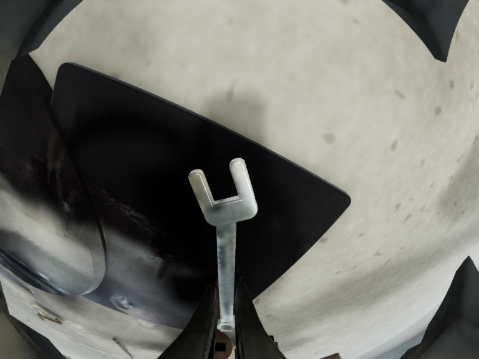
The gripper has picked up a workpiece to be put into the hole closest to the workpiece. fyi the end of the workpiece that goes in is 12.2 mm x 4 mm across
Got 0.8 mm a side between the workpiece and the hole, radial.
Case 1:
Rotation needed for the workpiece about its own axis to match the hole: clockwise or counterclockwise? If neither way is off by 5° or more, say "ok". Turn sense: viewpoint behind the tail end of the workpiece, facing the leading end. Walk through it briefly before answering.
Across its leading end, its midline runs from (220, 328) to (233, 329)
Matched to the hole, that would run from (220, 328) to (233, 329)
So it's rolled about 0°
So: ok
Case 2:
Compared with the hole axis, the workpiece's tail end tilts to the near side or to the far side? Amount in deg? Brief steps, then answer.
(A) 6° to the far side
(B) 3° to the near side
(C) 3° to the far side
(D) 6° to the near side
If it were straight, the workpiece would be seen about 20° from end-on
It's seen about 26° from end-on
Its tail end leans 26 - 20 = 6° to the far side, so its leading end points to the near side
So: A
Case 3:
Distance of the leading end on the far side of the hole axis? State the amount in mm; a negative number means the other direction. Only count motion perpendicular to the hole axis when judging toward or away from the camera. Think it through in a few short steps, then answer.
Leading end at (226, 329), hole at (213, 346)
Gap along the axis ≈ 11.3 mm
Pushed straight in, it lands at (226, 334)
Its miss has a component of 11.5 px to the far side
Scale that way ≈ 1.33 px/mm
Offset = 11.5 / 1.33 = 8.6 mm
So: 8.6
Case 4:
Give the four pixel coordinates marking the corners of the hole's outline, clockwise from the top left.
(203, 341), (224, 343), (224, 350), (202, 349)
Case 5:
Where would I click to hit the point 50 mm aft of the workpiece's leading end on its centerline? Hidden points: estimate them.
(226, 283)
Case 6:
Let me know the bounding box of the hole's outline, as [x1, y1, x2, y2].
[202, 341, 224, 350]
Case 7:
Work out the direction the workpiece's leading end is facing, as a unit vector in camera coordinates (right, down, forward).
[-0.03, 0.91, 0.40]
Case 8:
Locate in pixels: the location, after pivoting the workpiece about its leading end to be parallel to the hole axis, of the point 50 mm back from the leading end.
(227, 292)
